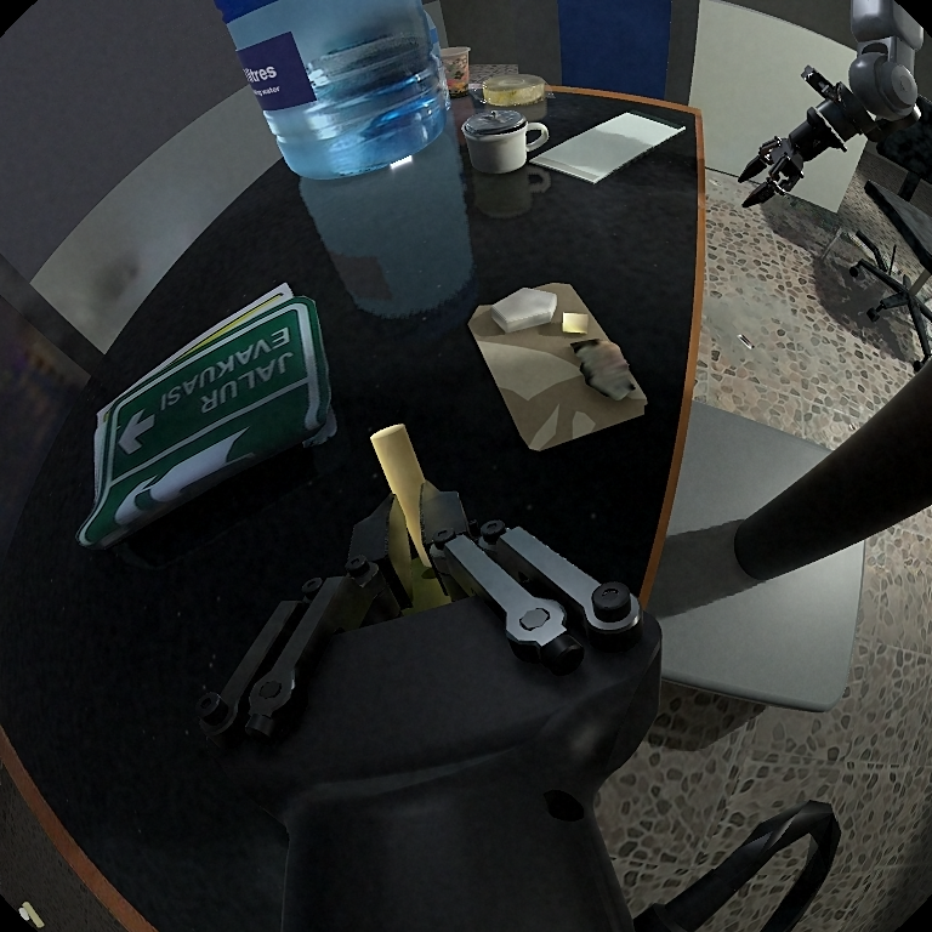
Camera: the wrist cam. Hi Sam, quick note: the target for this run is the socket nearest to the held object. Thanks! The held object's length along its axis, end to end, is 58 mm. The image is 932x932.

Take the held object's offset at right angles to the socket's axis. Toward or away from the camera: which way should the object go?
Away from the camera
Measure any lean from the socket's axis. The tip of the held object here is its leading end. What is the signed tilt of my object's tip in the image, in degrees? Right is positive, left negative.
2°
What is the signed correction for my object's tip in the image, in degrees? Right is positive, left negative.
-2°
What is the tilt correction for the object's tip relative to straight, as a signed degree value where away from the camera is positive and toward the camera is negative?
-13°
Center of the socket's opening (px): (442, 569)
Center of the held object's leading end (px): (437, 557)
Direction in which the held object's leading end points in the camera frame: [0.31, 0.89, 0.33]
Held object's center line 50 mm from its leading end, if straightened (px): (396, 445)
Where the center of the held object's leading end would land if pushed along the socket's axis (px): (442, 571)
